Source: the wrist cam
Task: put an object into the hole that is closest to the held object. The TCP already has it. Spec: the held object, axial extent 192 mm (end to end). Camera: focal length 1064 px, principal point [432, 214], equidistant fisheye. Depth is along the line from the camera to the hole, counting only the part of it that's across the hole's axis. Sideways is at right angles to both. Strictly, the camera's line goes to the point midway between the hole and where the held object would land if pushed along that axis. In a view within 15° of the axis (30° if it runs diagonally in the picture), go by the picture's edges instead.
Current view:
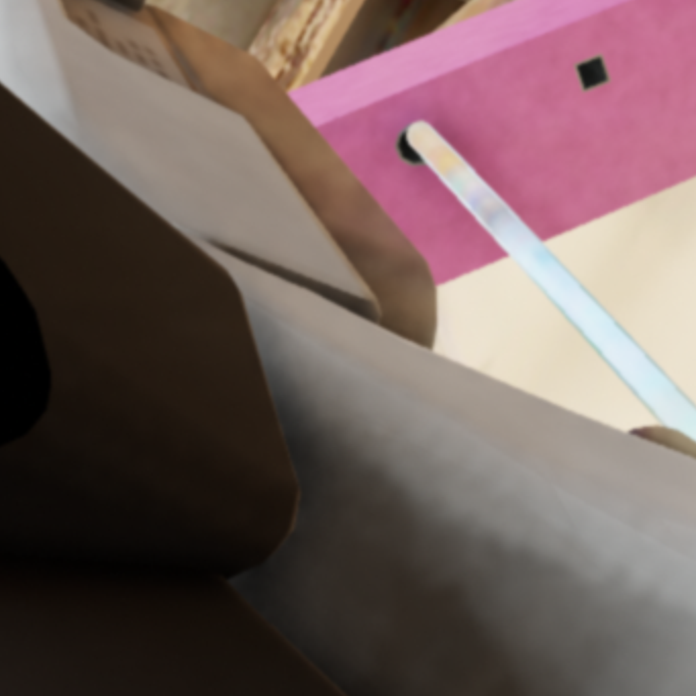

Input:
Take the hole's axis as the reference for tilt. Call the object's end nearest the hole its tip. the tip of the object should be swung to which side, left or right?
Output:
right
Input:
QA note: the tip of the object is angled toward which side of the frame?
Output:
Left
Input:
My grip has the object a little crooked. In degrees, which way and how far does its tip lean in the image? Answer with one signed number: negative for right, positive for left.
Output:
6°
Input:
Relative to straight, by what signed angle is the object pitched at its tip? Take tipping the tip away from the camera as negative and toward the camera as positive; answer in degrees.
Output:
+11°
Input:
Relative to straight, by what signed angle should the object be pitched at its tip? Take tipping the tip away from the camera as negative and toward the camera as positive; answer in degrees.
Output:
-11°
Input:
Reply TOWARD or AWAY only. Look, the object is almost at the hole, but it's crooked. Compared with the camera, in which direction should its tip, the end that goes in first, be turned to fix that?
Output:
AWAY
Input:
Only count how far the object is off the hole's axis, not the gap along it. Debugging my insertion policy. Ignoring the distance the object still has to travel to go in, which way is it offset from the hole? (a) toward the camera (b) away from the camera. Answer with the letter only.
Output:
a
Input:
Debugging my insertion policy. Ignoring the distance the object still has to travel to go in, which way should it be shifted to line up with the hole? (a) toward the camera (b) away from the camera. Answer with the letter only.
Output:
b
